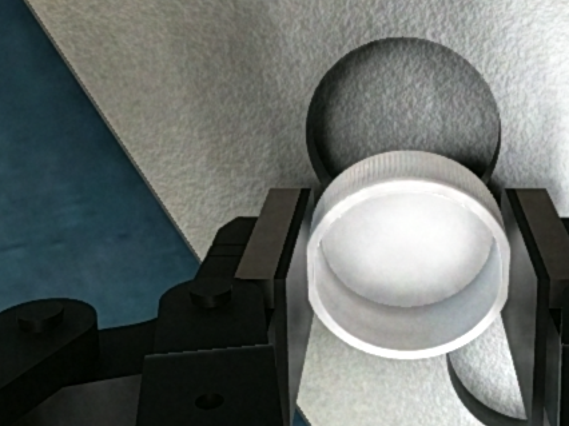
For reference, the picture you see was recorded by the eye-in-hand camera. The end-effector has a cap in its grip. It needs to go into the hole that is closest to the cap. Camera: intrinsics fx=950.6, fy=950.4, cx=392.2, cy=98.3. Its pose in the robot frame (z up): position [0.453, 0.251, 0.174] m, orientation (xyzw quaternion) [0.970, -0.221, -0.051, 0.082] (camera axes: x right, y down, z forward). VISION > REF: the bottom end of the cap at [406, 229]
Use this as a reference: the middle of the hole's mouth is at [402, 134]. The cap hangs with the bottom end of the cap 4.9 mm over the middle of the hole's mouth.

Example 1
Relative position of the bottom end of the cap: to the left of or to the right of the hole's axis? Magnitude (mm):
right, 3.6 mm

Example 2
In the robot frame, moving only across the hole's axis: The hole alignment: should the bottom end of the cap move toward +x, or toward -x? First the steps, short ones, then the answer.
Move to the right ≈ -3.6 mm, along [0.81, -0.59, 0.00]
Move further from the camera ≈ -14.8 mm, along [-0.59, -0.81, 0.00]
x: -3.6 × 0.81 + -14.8 × -0.59 = 5.8 mm
Answer: +x

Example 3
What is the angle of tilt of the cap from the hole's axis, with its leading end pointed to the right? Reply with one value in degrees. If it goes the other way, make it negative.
-6

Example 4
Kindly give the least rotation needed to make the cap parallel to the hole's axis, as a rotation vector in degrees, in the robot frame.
[-13, 2, 0]

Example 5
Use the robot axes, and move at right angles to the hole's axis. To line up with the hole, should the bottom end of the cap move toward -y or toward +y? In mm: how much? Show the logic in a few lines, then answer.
Move to the right ≈ -3.6 mm, along [0.81, -0.59, 0.00]
Move further from the camera ≈ -14.8 mm, along [-0.59, -0.81, 0.00]
y: -3.6 × -0.59 + -14.8 × -0.81 = 14.1 mm
Answer: +y, 14.1 mm

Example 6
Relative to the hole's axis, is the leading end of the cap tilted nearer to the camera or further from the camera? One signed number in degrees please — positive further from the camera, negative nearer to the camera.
-12

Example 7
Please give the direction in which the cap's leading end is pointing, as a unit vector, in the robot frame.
[0.04, 0.22, -0.97]

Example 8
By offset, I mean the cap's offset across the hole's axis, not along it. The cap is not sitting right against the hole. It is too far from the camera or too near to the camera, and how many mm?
Too far from the camera, by 14.8 mm.
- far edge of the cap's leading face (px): [390, 306]
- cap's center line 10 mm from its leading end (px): [407, 262]
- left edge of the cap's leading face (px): [314, 217]
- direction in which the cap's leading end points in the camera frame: [0.00, -0.39, 0.92]
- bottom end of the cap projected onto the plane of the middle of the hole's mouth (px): [408, 220]
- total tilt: 13 degrees
